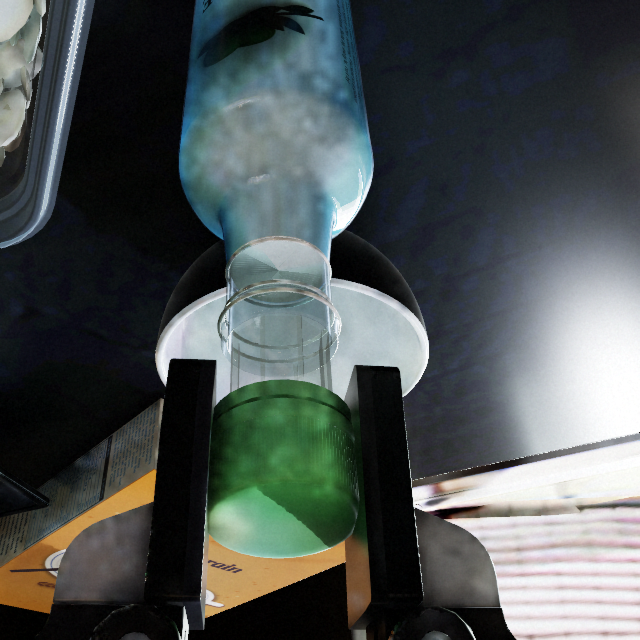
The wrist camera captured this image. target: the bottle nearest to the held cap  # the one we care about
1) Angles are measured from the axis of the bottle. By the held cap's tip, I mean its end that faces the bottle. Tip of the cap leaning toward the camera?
No
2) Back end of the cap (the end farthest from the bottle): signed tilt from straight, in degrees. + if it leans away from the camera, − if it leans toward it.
-7.7°
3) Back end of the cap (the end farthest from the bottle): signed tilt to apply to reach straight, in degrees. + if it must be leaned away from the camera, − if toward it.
7.7°
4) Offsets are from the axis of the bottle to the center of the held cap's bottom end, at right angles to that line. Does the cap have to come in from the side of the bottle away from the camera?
No
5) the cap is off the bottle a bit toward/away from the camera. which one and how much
toward, 9.4 mm
